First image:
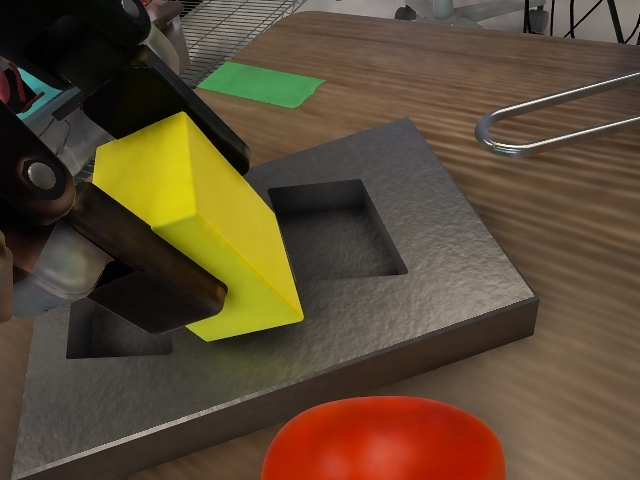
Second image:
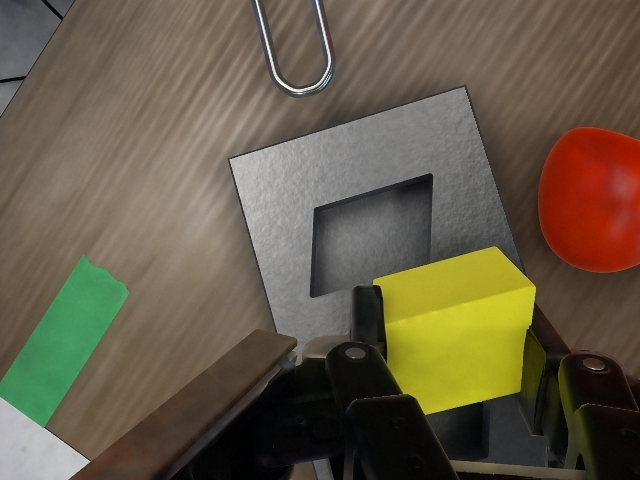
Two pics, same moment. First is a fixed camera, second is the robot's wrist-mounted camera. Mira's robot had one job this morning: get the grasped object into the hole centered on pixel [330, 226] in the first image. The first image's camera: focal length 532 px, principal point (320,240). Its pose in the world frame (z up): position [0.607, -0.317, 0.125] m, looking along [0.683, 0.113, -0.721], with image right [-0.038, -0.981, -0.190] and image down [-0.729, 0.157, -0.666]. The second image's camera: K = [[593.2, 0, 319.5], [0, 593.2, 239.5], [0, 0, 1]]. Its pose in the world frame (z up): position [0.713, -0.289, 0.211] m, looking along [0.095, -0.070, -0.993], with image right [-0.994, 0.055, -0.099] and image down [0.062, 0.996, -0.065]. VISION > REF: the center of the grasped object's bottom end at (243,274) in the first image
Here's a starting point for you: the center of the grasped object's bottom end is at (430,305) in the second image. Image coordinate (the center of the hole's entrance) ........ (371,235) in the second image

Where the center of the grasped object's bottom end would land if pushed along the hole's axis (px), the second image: (429,304)
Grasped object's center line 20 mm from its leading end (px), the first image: (196,230)

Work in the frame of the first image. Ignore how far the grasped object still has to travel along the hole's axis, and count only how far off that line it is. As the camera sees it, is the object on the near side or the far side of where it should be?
the near side
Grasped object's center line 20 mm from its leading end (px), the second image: (439,329)
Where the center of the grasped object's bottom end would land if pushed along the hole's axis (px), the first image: (248,286)

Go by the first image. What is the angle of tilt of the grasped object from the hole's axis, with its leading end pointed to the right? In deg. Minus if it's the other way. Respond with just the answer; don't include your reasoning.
17

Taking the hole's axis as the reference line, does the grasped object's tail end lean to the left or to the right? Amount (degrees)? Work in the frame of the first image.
17° left
